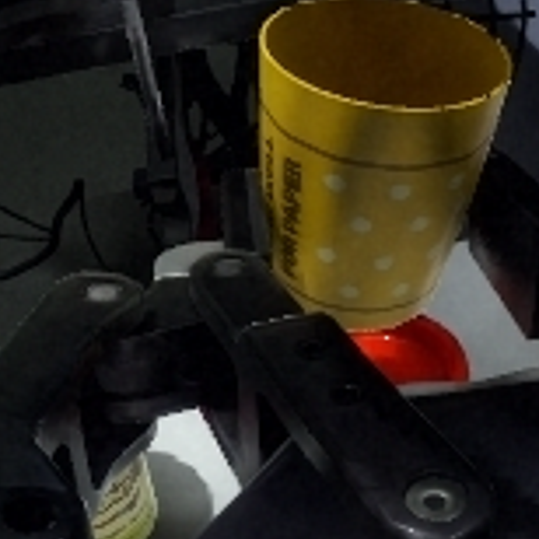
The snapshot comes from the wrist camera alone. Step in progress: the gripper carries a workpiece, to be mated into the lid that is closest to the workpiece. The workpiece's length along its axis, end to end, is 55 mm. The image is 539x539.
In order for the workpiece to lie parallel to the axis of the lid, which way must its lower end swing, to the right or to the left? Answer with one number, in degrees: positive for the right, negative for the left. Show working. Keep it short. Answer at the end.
Lower end at (350, 274)
50 mm back along its center line: (384, 70)
If it were straight, that would be at (322, 67)
The difference has a component of 61.0 px to the right
At about 5.39 px/mm, that's 61.0 / 5.39 = 11.3 mm
Its back end leans asin(11.3 / 50) = 13° that way, so its lower end points to the left
Final answer: +13
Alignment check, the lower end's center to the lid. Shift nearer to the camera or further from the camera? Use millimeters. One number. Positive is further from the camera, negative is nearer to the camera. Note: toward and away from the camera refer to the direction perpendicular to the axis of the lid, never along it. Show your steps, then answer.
Lower end at (350, 274), lid at (366, 373)
Gap along the axis ≈ 37.8 mm
Pushed straight in, it lands at (364, 391)
Its miss has a component of 17.5 px nearer to the camera
Scale that way ≈ 2.9 px/mm
Offset = 17.5 / 2.9 = 6.0 mm
Final answer: +6.0
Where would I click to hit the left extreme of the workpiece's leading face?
(264, 271)
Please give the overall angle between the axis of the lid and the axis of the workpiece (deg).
13
